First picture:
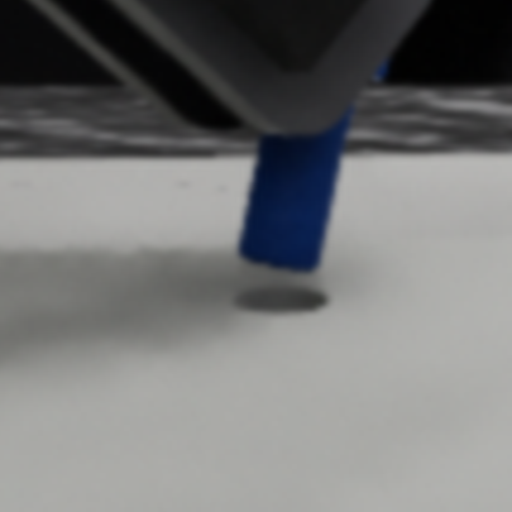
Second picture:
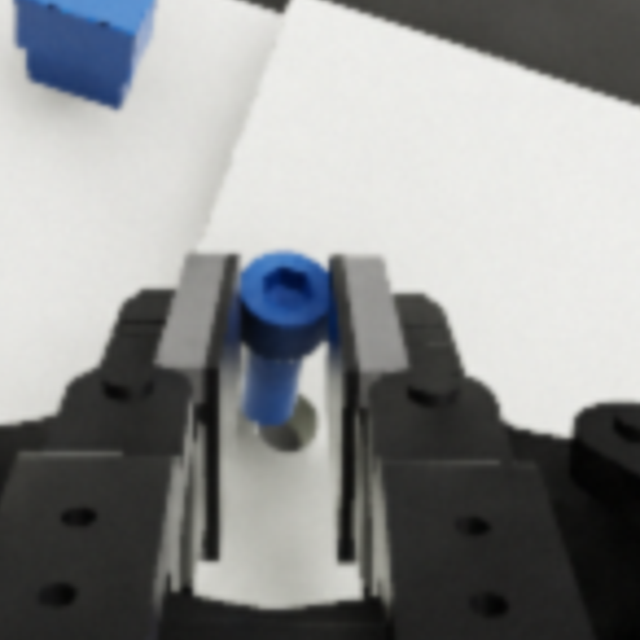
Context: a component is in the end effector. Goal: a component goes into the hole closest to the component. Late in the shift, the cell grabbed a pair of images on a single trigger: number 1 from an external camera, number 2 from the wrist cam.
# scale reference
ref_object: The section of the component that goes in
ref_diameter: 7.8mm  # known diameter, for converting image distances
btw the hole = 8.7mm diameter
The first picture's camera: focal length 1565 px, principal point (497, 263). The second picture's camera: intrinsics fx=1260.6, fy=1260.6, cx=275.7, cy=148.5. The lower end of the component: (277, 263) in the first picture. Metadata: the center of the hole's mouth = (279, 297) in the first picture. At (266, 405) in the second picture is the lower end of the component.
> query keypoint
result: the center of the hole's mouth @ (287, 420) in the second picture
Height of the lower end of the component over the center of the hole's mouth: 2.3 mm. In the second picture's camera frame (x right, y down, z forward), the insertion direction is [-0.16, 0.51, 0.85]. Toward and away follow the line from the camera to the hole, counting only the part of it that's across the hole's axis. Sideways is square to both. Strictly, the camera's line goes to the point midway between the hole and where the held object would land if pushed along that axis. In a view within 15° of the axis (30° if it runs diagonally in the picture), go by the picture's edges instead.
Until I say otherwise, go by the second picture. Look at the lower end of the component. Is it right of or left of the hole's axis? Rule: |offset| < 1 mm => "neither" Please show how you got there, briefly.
Leading end at (266, 405), hole at (287, 420)
Gap along the axis ≈ 2.3 mm
Pushed straight in, it lands at (264, 410)
Its miss has a component of 24.8 px left
Scale that way ≈ 7.05 px/mm
Offset = 24.8 / 7.05 = 3.5 mm
Answer: Left
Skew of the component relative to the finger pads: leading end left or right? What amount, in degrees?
5° left
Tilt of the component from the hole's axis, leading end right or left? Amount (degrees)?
9° right
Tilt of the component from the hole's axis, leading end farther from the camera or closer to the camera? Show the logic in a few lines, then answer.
Leading end at (266, 405)
20 mm back along its center line: (281, 319)
If it were straight, that would be at (290, 352)
The difference has a component of 27.5 px farther from the camera
At about 7.13 px/mm, that's 27.5 / 7.13 = 3.9 mm
Its top leans asin(3.9 / 20) = 11° that way, so its leading end points closer to the camera
Answer: Closer
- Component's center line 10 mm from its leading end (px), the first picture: (299, 159)
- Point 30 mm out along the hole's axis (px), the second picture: (328, 340)
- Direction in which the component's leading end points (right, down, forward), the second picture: [-0.10, 0.70, 0.71]
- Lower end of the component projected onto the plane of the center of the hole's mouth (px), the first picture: (277, 287)
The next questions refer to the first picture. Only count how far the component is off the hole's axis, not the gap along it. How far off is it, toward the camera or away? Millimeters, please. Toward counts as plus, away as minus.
-3.5 mm
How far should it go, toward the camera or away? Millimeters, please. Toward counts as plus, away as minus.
+3.5 mm
